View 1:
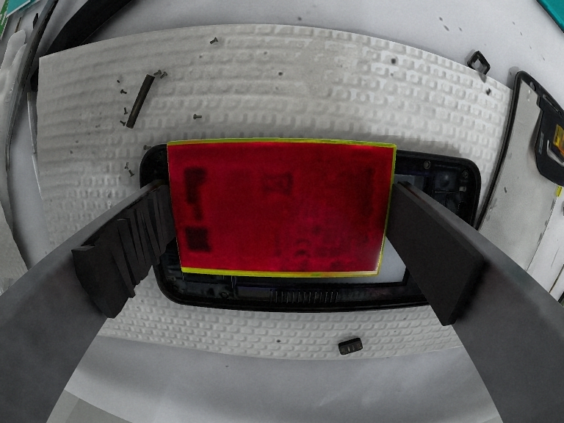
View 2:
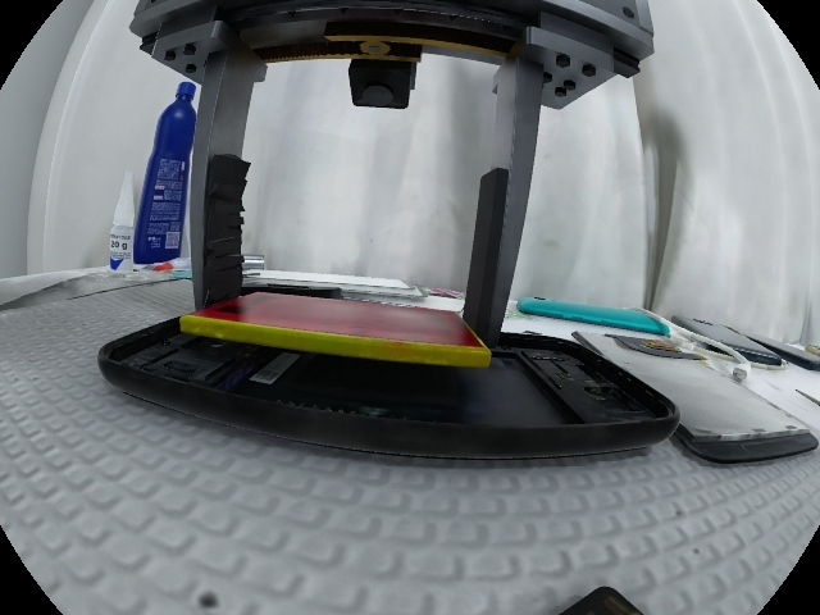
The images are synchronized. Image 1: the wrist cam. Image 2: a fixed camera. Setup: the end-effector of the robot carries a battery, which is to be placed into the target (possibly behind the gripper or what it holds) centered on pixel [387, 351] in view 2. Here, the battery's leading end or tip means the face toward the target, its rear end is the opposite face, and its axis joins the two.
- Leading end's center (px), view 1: (280, 210)
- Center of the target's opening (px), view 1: (321, 241)
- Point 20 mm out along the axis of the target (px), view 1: (329, 269)
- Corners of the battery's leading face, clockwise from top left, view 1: (171, 141), (392, 143), (375, 270), (185, 267)
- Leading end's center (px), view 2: (339, 328)
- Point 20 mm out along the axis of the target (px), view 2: (395, 272)
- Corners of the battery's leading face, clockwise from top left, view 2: (179, 333), (257, 302), (455, 322), (489, 370)
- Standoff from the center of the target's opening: 1 mm
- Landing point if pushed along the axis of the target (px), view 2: (338, 332)
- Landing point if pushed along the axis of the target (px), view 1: (280, 209)
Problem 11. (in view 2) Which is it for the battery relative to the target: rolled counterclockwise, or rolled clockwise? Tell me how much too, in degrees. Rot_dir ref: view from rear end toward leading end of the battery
Counterclockwise, 1 degree
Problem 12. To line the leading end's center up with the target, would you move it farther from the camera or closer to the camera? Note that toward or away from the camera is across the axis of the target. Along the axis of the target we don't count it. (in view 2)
Closer
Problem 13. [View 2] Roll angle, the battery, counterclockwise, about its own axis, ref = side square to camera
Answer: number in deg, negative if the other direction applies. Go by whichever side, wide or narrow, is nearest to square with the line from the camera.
-11
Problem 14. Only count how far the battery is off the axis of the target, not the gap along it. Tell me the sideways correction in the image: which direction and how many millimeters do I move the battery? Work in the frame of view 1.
Right, 13 mm
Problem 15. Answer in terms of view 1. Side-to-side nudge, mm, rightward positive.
13 mm
